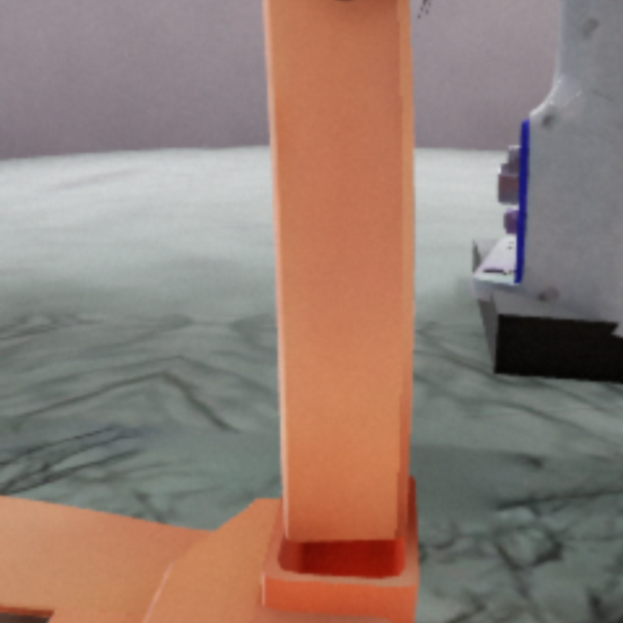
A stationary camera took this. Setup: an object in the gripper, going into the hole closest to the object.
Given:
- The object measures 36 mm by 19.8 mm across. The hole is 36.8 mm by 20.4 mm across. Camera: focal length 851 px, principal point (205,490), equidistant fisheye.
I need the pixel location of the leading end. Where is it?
(337,491)

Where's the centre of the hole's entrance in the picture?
(346,520)

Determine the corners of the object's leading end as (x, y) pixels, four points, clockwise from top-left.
(280,453), (379,451), (407,538), (285,542)

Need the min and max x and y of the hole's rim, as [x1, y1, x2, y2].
[272, 472, 407, 580]

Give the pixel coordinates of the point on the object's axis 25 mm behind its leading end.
(338,357)

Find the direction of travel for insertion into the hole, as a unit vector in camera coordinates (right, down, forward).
[0.04, 0.90, 0.43]

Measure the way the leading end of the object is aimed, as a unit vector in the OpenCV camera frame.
[0.06, 0.90, 0.43]

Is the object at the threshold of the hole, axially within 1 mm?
yes

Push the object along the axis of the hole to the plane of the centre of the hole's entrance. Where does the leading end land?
(337,492)

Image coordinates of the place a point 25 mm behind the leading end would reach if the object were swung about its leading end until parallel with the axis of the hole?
(340,357)

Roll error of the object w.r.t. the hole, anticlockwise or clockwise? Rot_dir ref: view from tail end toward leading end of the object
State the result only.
anticlockwise

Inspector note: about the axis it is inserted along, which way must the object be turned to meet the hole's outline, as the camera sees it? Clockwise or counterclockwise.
clockwise

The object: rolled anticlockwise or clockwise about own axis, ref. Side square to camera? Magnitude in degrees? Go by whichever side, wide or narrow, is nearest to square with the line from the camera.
5° anticlockwise

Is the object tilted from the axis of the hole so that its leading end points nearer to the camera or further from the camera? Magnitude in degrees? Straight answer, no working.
0°

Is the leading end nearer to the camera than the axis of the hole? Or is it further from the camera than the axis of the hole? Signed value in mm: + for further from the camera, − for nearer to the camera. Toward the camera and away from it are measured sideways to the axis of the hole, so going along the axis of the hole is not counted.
10.4

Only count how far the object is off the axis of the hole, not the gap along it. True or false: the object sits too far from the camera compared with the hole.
True

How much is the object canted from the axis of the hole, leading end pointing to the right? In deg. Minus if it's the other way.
1

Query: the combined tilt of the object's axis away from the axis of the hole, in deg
1
